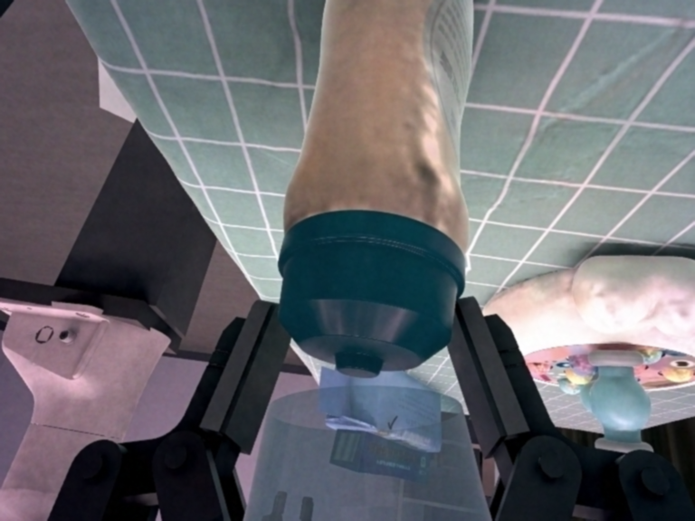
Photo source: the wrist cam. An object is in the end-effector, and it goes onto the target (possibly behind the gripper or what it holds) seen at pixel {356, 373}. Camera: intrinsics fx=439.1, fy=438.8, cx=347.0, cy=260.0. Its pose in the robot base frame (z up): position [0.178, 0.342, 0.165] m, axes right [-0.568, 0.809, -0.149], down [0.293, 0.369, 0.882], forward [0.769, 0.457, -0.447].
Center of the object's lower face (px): (364, 412)
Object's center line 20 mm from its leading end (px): (366, 504)
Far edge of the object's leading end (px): (361, 431)
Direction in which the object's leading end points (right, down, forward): [0.00, -0.85, 0.52]
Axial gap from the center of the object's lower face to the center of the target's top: 7.2 mm
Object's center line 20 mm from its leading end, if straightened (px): (352, 503)
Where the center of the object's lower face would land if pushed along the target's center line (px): (367, 383)
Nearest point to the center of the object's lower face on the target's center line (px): (352, 404)
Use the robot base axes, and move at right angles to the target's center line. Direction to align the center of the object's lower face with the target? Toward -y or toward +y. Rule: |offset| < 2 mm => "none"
-y
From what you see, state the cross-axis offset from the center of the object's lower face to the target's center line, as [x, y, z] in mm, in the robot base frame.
[-5.9, -7.9, 0.0]
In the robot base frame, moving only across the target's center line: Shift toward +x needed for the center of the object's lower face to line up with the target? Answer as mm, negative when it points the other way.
-5.9
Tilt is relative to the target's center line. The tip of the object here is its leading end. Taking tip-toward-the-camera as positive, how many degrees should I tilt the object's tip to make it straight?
5 degrees
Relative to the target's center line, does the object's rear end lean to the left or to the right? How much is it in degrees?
Right, 9°
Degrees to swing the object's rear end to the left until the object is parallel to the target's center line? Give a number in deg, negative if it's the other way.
9
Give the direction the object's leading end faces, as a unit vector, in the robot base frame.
[0.15, -0.07, -0.99]
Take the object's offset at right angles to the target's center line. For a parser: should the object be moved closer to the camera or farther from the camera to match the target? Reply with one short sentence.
It should be moved closer to the camera.
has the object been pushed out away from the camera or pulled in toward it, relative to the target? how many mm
pushed out away from the camera, 9.4 mm
